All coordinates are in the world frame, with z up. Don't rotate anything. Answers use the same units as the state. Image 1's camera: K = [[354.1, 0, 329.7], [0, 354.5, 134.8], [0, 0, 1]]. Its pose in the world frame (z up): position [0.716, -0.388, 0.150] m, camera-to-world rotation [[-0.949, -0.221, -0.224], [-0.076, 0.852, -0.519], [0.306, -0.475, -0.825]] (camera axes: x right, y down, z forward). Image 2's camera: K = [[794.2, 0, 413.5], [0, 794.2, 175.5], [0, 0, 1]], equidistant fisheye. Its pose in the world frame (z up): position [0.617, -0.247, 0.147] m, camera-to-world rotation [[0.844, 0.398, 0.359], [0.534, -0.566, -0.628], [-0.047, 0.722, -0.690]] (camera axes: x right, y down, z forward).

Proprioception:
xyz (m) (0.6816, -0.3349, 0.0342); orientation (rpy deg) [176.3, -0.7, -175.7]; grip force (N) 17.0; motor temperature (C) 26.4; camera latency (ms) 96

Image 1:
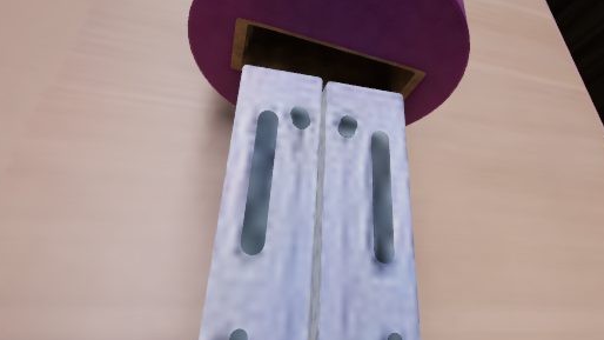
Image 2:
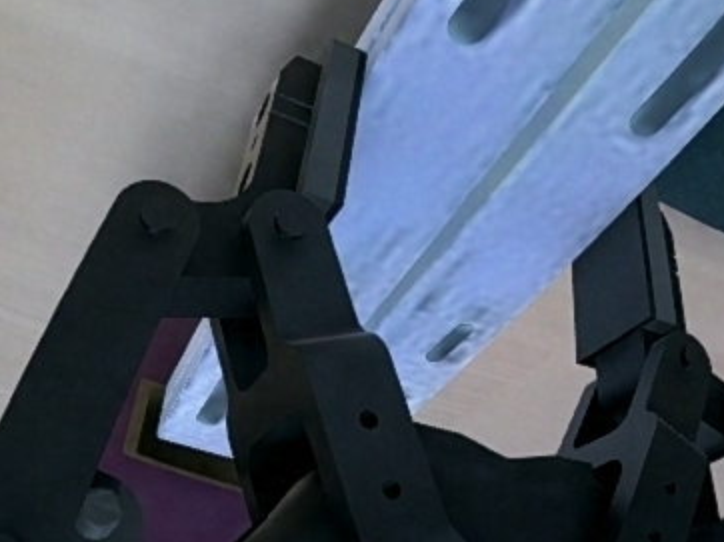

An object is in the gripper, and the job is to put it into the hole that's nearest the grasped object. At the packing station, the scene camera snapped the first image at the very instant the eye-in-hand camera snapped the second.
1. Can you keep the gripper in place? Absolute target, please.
(0.6816, -0.3349, 0.0342)
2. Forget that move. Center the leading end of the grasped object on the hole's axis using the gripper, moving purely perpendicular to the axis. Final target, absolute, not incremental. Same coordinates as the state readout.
(0.6809, -0.3349, 0.0361)
